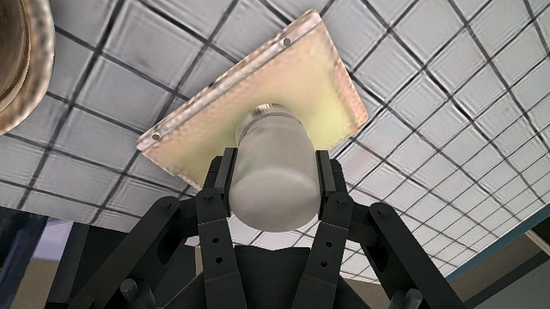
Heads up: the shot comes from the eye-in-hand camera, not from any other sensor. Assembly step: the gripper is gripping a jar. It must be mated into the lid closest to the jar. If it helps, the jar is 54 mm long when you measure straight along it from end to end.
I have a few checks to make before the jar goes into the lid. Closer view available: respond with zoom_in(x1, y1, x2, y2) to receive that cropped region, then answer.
zoom_in(190, 90, 340, 240)
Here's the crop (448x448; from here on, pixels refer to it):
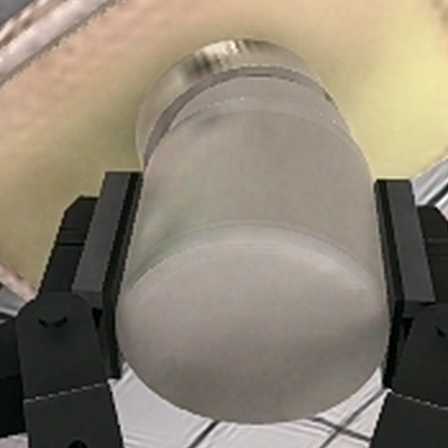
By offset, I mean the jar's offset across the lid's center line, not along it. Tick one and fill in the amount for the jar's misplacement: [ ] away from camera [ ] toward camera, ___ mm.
Toward camera, 3.5 mm
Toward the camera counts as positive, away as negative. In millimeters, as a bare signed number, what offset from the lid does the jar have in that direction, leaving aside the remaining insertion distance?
3.5
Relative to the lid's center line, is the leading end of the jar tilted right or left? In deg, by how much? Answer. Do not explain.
15.3 deg right
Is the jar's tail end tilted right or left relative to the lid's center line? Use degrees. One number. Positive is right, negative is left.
-15.3
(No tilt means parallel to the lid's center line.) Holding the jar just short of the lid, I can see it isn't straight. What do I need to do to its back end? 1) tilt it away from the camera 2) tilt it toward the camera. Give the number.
1
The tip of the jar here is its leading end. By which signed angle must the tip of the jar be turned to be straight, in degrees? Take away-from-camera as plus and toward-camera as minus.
-5.8°
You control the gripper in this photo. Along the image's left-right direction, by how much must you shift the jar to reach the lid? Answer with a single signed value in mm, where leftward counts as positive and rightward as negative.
+2.6 mm
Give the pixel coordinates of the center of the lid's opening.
(245, 156)
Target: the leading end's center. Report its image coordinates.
(259, 159)
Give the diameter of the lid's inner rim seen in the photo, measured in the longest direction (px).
187
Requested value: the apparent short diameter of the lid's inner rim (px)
147
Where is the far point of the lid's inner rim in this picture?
(274, 219)
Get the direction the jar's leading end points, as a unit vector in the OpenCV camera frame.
[0.03, -0.61, 0.79]
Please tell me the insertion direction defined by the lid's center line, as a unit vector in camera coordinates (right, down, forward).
[-0.25, -0.60, 0.76]
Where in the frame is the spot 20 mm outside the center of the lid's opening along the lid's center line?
(269, 210)
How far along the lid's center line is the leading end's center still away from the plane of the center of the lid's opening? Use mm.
7.5 mm
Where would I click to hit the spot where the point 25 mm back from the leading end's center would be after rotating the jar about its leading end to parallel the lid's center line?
(292, 231)
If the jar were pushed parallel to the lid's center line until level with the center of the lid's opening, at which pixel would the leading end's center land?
(251, 140)
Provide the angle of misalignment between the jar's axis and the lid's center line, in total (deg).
16.3
